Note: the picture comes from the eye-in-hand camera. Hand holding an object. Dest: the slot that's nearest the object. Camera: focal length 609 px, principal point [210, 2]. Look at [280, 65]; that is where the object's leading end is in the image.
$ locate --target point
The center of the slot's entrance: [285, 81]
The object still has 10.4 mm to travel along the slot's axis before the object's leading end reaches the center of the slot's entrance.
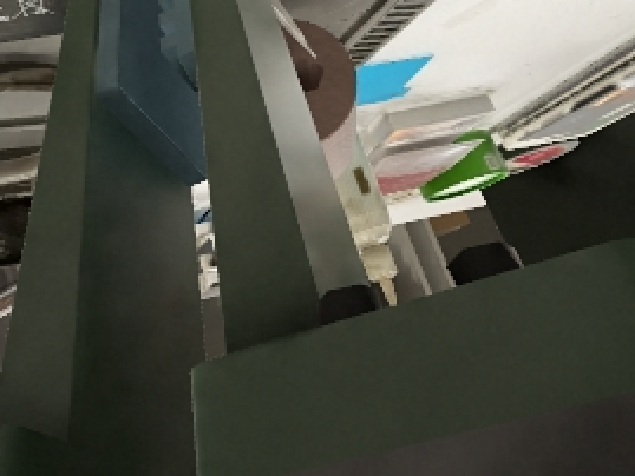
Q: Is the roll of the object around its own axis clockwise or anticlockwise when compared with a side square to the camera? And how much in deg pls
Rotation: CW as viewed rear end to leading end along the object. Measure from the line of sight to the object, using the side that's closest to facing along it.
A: 21 degrees clockwise
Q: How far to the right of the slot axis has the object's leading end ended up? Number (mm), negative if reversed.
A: 0.0
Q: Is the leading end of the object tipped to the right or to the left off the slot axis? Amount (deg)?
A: 10 degrees right
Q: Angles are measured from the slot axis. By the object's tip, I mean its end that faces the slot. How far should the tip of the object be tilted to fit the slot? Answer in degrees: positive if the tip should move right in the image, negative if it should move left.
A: -10°
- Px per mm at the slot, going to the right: 3.6
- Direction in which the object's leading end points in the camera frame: [0.38, 0.50, 0.78]
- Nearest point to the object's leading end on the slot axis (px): [281, 67]
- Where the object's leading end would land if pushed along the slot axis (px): [284, 79]
